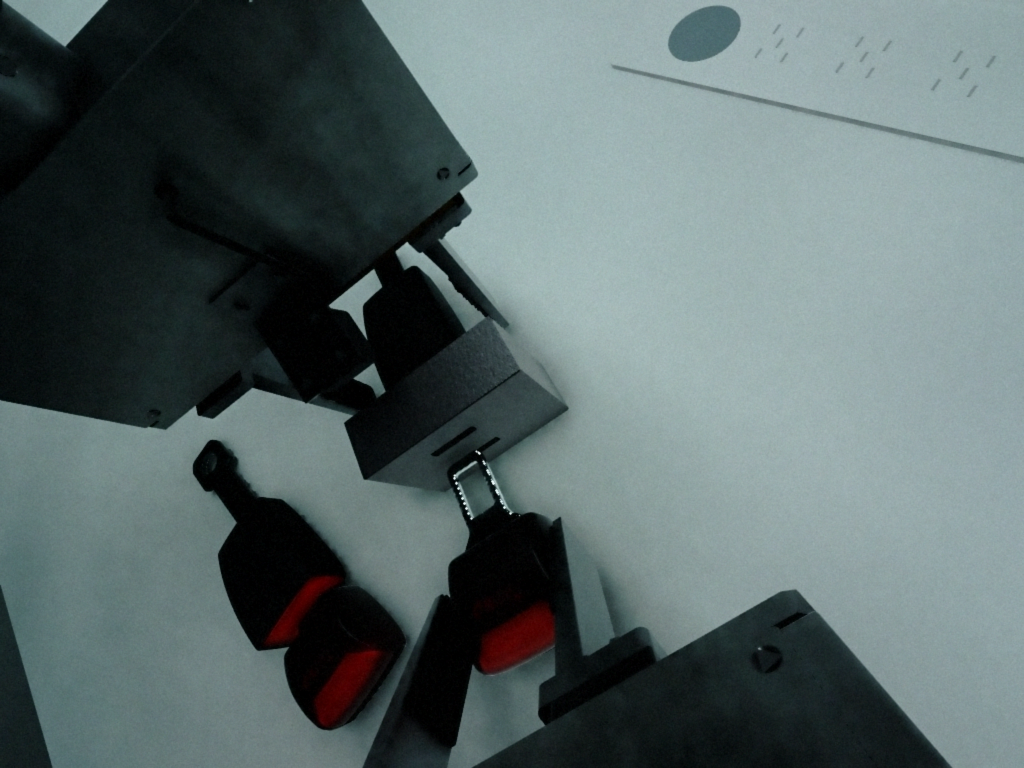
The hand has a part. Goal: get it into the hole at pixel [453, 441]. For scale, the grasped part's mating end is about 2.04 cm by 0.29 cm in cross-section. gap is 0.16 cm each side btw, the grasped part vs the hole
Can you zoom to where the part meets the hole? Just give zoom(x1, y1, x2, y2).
zoom(370, 410, 640, 680)
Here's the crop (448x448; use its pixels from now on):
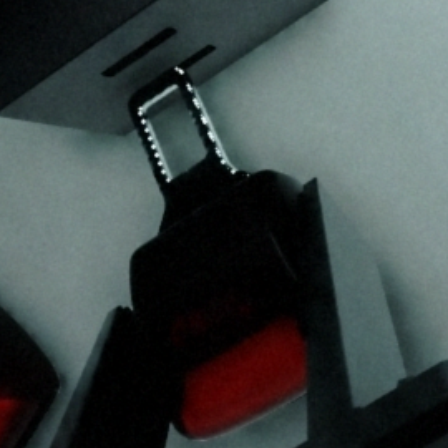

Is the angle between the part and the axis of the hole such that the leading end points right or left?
right

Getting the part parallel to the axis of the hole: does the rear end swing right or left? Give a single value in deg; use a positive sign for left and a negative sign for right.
-2

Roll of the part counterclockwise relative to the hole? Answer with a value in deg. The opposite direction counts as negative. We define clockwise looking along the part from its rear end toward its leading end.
0

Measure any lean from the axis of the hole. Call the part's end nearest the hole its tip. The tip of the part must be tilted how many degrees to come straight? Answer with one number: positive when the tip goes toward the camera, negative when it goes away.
+6°

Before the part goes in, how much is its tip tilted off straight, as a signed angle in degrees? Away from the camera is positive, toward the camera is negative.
+6°

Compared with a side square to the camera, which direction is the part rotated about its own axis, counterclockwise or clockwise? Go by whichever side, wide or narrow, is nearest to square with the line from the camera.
counterclockwise

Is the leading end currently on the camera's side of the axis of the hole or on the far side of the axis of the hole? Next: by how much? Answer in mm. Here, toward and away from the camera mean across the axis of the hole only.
far side, 16 mm

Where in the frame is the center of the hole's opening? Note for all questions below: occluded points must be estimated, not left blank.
[139, 52]

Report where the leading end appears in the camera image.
[153, 81]

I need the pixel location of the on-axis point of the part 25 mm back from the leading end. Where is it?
[186, 158]

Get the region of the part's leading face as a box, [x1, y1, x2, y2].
[126, 62, 181, 99]

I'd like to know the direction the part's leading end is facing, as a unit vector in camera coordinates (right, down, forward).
[-0.40, -0.74, 0.53]

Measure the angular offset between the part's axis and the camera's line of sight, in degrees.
63 deg

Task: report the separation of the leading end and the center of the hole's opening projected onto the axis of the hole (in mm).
3 mm

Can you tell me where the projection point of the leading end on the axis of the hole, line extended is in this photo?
[143, 61]

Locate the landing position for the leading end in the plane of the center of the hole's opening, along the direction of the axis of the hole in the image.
[149, 72]

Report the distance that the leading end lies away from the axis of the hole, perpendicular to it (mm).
16 mm
